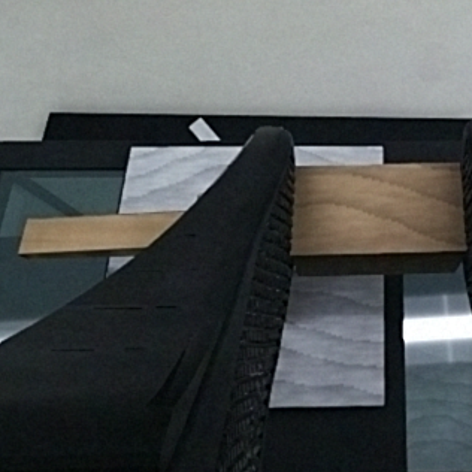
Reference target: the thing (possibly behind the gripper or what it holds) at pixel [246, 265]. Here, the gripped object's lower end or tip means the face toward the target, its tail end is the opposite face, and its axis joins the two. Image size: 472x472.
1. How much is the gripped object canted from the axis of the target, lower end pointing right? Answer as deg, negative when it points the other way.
1
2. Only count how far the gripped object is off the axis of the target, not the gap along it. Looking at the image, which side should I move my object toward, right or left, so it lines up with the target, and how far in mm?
Left, 3.8 mm
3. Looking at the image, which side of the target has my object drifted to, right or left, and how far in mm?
Right, 3.8 mm
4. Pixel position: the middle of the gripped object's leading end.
x=244, y=236
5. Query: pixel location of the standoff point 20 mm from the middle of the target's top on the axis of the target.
x=232, y=248
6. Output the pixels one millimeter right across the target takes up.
4.6
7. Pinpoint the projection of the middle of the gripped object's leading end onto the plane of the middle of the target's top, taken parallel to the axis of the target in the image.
x=264, y=265
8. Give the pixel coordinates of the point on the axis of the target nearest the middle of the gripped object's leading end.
x=223, y=236
